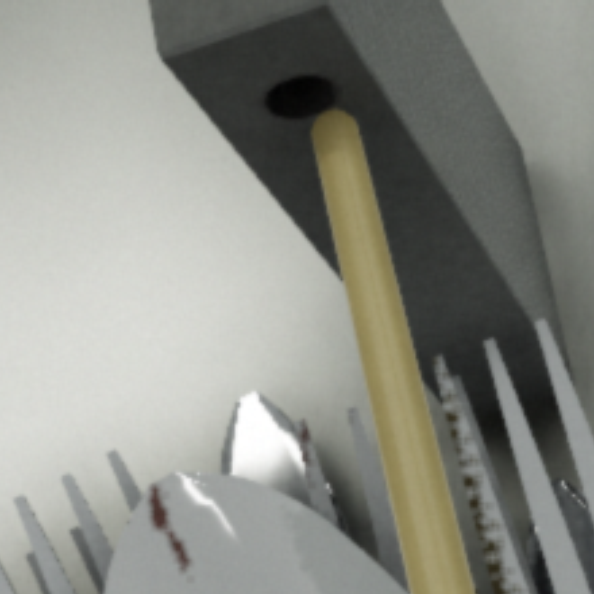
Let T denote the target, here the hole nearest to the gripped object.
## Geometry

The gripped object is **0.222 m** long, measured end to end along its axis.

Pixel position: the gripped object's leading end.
[331, 118]

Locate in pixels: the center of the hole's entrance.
[301, 97]

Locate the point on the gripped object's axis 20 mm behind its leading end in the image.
[379, 322]

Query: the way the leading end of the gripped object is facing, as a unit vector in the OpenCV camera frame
[-0.22, -0.92, 0.33]

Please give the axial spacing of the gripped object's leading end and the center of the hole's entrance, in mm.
1.5 mm

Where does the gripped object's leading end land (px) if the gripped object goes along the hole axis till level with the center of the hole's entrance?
[328, 102]

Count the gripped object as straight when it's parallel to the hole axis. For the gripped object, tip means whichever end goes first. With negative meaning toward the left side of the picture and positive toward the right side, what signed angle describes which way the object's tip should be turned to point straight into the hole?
+2°

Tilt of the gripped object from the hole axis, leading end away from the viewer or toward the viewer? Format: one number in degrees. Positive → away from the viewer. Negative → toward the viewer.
2

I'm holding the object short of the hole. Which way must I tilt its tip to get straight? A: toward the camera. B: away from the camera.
A

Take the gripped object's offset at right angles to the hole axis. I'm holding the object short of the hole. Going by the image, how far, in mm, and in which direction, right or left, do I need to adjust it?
2.2 mm, left

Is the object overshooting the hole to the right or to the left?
right

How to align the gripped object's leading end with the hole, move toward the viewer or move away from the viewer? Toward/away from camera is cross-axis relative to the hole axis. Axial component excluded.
Toward

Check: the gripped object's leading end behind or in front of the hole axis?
Behind
